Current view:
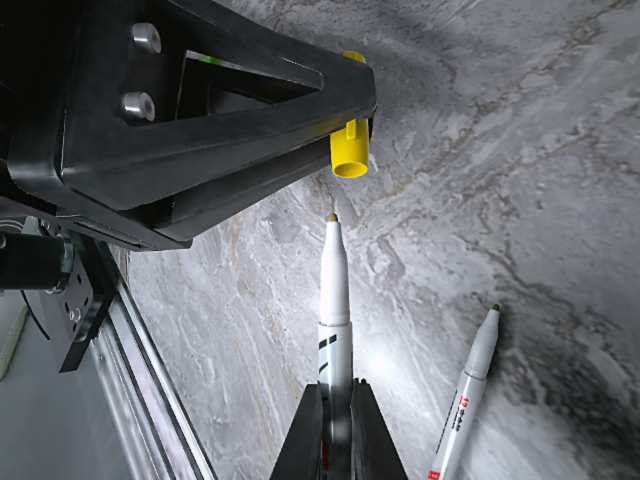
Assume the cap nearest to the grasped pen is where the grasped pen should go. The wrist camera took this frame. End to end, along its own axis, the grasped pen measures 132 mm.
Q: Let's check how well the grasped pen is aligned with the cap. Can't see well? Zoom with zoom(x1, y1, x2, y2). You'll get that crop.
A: zoom(190, 110, 410, 330)
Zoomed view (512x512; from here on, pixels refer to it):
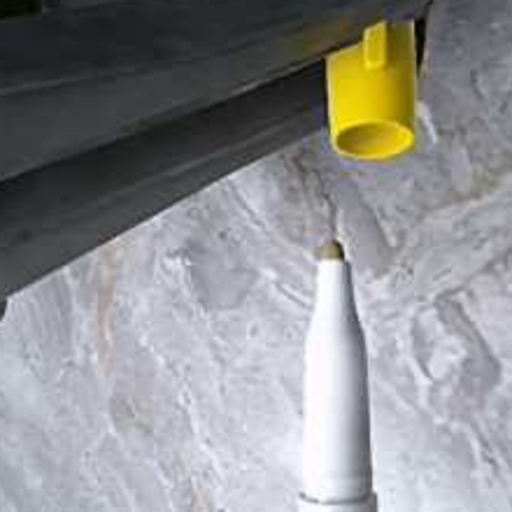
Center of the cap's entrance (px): (372, 140)
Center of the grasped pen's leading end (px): (334, 239)
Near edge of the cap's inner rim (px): (373, 123)
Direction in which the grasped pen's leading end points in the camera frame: [-0.01, -1.00, 0.03]
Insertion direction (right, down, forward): [0.00, -0.97, 0.25]
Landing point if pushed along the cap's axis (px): (333, 141)
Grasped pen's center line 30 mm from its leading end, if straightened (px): (336, 480)
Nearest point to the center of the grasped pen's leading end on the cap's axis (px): (375, 239)

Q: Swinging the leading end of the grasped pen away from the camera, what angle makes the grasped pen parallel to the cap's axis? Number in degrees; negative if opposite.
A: 12

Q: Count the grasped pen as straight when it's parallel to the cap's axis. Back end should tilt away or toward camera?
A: toward
